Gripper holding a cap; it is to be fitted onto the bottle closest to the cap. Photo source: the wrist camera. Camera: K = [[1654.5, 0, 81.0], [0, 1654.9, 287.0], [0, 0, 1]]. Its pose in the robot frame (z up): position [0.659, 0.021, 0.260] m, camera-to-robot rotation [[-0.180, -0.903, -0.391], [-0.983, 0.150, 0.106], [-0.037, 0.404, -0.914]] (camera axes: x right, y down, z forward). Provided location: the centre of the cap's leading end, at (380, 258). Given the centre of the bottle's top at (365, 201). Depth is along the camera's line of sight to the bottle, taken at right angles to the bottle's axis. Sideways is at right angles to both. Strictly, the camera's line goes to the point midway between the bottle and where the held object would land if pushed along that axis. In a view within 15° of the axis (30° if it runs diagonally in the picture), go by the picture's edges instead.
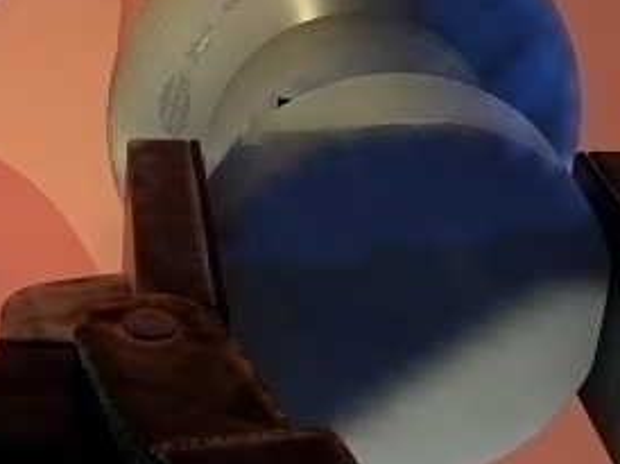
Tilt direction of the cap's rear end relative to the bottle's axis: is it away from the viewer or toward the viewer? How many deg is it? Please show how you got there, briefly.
Leading end at (380, 258)
10 mm back along its center line: (398, 306)
If it were straight, that would be at (394, 299)
The difference has a component of 8.2 px away from the viewer
At about 9.55 px/mm, that's 8.2 / 9.55 = 0.9 mm
Its rear end leans asin(0.9 / 10) = 5° that way, so its leading end points toward the viewer
Answer: Away, 5°
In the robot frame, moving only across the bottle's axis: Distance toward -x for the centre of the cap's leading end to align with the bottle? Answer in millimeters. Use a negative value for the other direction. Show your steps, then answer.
Move to the right ≈ 0.4 mm, along [0.18, -0.98, 0.00]
Move away from the viewer ≈ -1.9 mm, along [-0.98, -0.18, 0.00]
x: 0.4 × 0.18 + -1.9 × -0.98 = 1.9 mm
Answer: -1.9
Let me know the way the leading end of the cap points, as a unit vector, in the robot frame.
[0.08, 0.03, -1.00]
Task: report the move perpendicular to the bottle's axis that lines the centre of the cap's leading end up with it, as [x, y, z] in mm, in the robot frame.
[2.0, 0.0, 0.0]
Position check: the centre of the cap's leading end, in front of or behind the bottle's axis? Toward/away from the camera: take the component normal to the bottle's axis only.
Behind
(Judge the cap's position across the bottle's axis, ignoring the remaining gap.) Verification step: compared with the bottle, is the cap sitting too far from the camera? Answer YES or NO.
YES
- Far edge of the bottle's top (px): (407, 327)
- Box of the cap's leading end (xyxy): [184, 73, 579, 424]
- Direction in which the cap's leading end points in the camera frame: [-0.01, -0.47, 0.88]
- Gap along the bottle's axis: 11.0 mm
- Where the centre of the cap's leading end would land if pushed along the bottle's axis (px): (367, 218)
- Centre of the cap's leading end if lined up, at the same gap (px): (378, 240)
